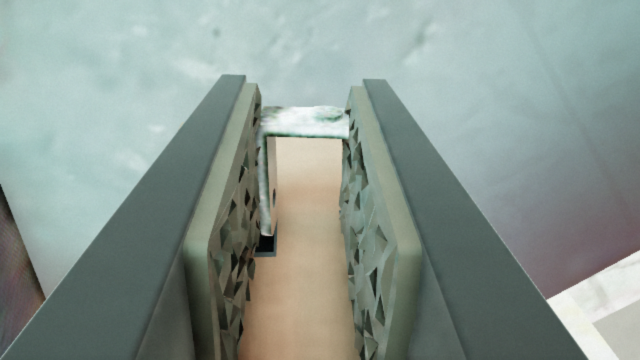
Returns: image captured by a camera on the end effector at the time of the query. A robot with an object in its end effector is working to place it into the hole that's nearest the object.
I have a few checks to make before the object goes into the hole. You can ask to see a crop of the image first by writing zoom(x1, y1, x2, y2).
zoom(140, 50, 390, 300)
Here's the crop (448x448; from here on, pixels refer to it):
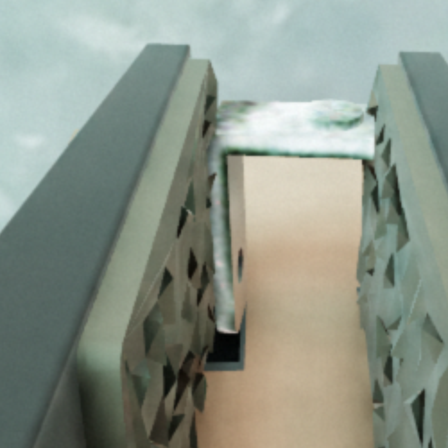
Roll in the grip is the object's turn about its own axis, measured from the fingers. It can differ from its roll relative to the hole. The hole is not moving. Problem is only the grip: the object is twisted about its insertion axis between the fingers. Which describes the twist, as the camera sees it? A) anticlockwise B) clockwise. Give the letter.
B
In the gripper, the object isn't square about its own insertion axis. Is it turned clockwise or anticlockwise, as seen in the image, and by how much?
clockwise, 5°
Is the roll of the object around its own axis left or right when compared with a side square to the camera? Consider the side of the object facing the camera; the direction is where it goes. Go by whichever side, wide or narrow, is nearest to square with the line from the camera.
left
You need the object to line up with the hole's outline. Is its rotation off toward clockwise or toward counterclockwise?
It's off toward clockwise.
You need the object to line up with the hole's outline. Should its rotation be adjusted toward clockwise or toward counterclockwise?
It should be adjusted toward counterclockwise.
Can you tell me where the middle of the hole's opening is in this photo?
(219, 328)
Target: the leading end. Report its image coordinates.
(233, 315)
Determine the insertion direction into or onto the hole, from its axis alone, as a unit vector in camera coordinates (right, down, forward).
[-0.01, 0.87, 0.49]
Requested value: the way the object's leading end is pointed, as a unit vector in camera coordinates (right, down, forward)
[-0.01, 0.88, 0.48]
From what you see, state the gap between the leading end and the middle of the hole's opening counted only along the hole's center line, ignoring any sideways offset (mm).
1.4
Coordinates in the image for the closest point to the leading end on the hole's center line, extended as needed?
(218, 317)
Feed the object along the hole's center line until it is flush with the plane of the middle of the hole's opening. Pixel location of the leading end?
(234, 326)
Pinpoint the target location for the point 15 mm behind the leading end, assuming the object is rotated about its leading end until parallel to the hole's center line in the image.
(227, 186)
